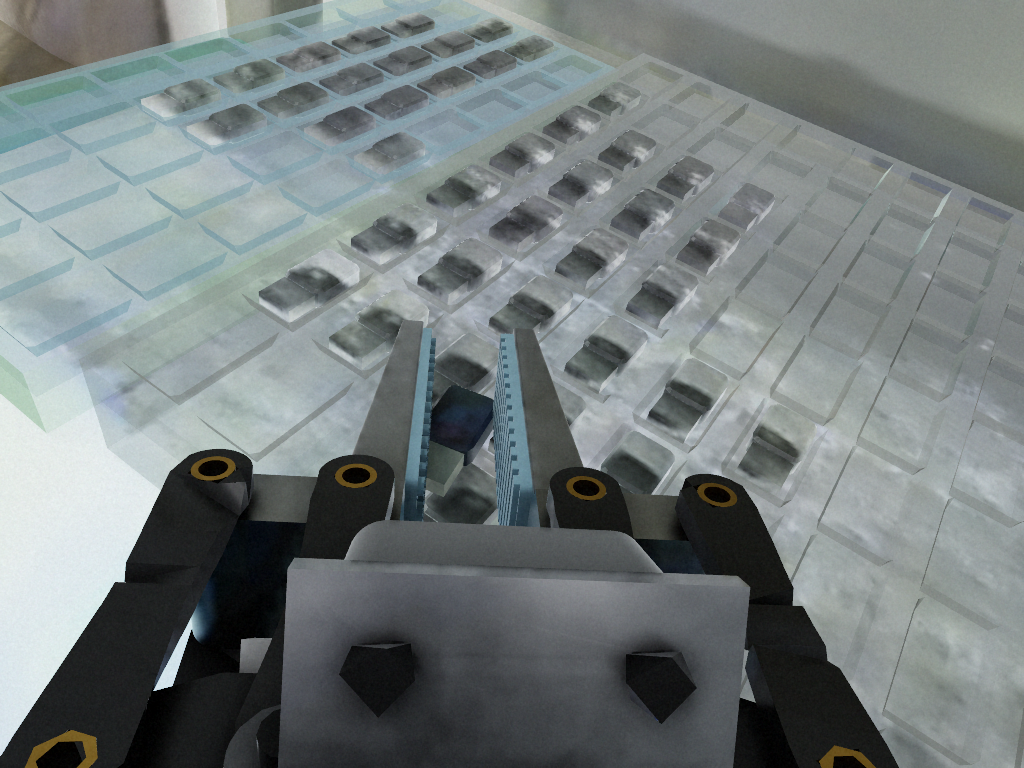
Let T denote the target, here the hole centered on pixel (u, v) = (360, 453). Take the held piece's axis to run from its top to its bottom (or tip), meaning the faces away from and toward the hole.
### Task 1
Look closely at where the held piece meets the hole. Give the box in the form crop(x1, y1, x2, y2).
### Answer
crop(170, 210, 690, 730)
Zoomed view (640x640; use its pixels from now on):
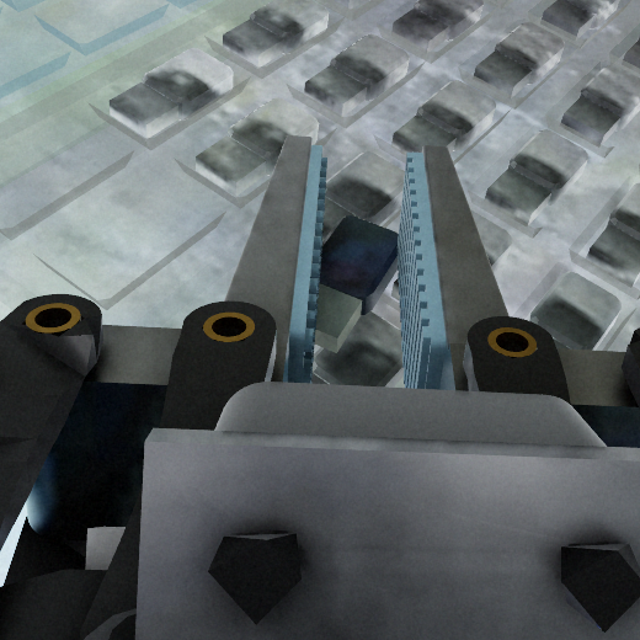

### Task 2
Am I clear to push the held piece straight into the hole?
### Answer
No. Swing the held piece's top 3.6° right, pivoting on its bottom. Twist it 10.9° clockwise, as seen from its top. Shift the held piece 20.8 mm left. Then guide it straight in.

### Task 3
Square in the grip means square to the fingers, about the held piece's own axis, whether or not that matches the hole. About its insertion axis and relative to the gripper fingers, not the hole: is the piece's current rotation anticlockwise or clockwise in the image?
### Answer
clockwise

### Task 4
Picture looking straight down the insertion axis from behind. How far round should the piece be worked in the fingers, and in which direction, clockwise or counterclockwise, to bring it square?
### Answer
24.6° counterclockwise
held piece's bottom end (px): [342, 293]
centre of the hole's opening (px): [234, 299]
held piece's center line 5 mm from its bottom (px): [343, 275]
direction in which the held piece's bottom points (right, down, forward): [-0.10, 0.71, 0.69]
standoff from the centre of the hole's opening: 5.5 mm
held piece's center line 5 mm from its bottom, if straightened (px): [345, 276]
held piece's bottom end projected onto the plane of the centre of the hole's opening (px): [339, 310]
